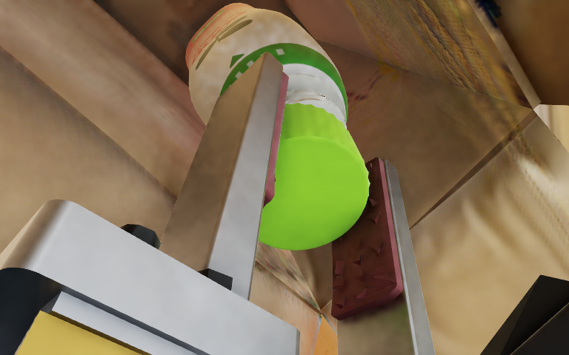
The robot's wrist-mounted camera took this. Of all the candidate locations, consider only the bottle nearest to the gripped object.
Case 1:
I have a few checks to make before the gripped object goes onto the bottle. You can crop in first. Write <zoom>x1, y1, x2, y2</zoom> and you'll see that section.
<zoom>180, 30, 430, 280</zoom>
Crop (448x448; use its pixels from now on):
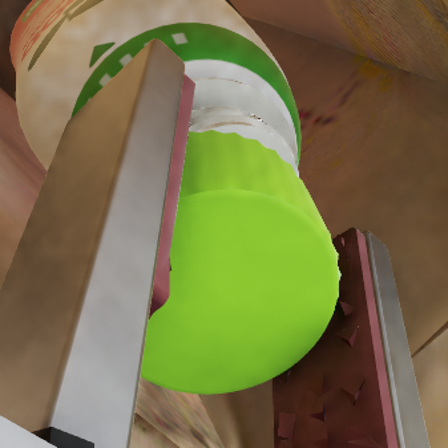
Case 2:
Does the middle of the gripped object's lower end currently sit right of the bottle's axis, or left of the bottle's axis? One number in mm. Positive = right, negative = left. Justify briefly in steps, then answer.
Leading end at (201, 237), bottle at (231, 196)
Gap along the axis ≈ 23.3 mm
Pushed straight on, it lands at (168, 186)
Its miss has a component of 62.8 px left
Scale that way ≈ 5.82 px/mm
Offset = 62.8 / 5.82 = 10.8 mm
Final answer: -10.8
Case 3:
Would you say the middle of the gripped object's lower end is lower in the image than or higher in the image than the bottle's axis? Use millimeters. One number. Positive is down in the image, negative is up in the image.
-2.5
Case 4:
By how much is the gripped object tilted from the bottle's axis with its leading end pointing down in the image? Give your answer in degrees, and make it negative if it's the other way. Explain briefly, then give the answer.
Leading end at (201, 237)
10 mm back along its center line: (212, 274)
If it were straight, that would be at (220, 265)
The difference has a component of 8.9 px down in the image
At about 7.13 px/mm, that's 8.9 / 7.13 = 1.2 mm
Its rear end leans asin(1.2 / 10) = 7° that way, so its leading end points up in the image
Final answer: -7
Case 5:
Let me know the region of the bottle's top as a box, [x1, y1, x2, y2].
[160, 125, 299, 262]
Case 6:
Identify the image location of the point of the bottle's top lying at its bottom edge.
(229, 264)
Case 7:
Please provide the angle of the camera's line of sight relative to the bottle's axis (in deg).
24 deg
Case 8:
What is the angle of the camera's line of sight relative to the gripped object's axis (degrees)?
30 deg
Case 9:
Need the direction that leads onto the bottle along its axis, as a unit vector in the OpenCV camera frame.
[-0.22, -0.39, 0.89]
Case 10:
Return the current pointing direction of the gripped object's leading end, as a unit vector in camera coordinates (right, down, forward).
[-0.12, -0.51, 0.85]
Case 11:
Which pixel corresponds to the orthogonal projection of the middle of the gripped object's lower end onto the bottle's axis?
(275, 247)
